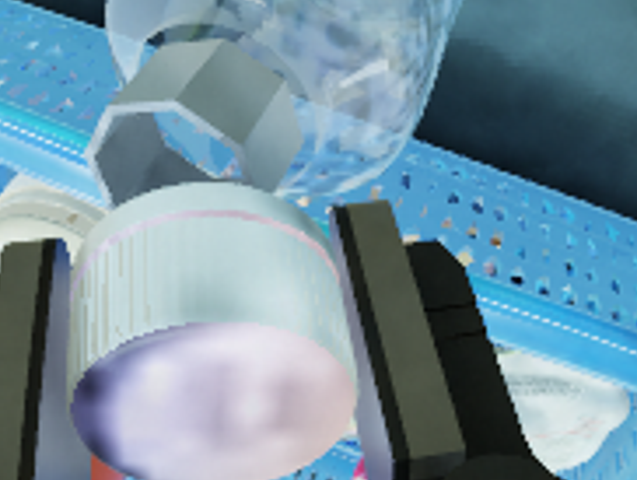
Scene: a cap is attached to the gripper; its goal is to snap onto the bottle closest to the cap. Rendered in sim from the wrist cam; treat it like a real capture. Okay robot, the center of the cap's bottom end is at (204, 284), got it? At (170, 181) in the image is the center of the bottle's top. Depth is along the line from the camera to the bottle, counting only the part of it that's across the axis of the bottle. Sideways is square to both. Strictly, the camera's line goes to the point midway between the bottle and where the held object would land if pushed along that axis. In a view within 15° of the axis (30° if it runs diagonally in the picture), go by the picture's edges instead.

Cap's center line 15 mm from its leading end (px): (211, 382)
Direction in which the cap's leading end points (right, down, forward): [-0.13, -0.65, 0.75]
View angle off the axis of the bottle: 46°
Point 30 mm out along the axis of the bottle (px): (64, 334)

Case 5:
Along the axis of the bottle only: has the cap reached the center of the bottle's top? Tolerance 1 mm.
No
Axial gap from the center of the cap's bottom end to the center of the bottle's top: 16.0 mm
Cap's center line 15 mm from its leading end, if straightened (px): (152, 373)
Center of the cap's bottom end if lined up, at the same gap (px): (117, 257)
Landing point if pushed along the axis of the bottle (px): (251, 204)
